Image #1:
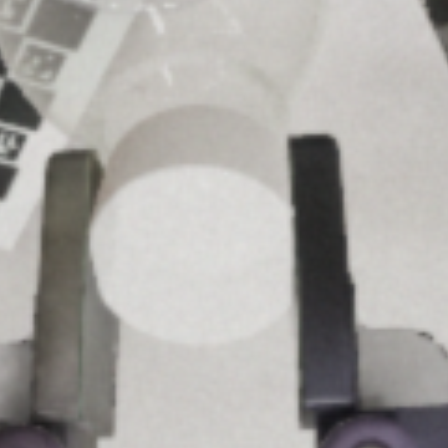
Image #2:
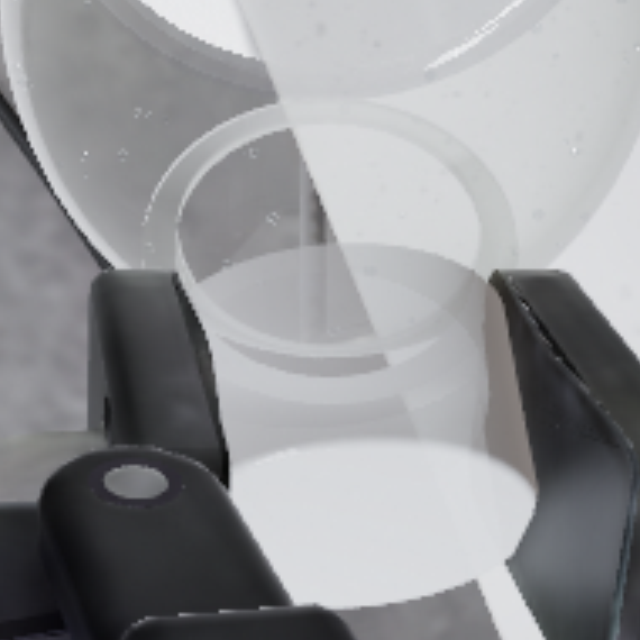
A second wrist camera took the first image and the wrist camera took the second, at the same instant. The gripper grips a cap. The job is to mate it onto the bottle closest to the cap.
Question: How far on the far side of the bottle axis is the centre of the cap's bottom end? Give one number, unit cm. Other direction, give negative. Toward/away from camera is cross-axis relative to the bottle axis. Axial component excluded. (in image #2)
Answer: -0.05
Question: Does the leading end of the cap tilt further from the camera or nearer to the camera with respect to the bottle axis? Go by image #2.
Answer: Nearer
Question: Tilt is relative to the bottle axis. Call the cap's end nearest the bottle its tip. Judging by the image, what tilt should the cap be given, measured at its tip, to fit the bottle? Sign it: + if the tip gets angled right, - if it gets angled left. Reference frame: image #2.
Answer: 6°
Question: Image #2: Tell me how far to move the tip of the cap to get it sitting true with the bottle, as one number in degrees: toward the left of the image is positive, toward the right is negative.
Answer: -6°
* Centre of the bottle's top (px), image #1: x=190, y=140
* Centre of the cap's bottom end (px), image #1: x=200, y=194
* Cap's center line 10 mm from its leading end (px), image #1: x=198, y=231
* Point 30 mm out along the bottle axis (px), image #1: x=219, y=296
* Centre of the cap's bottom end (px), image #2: x=327, y=342
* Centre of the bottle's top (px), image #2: x=326, y=266
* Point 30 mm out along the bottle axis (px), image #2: x=328, y=502
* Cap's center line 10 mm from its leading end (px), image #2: x=340, y=447
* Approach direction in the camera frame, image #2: [0.15, -0.57, 0.81]
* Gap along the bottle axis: 1.12 cm
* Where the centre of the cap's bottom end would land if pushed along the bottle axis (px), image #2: x=326, y=262
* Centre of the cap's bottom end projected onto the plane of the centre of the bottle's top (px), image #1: x=190, y=142
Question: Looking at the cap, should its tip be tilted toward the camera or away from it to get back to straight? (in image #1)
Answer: toward
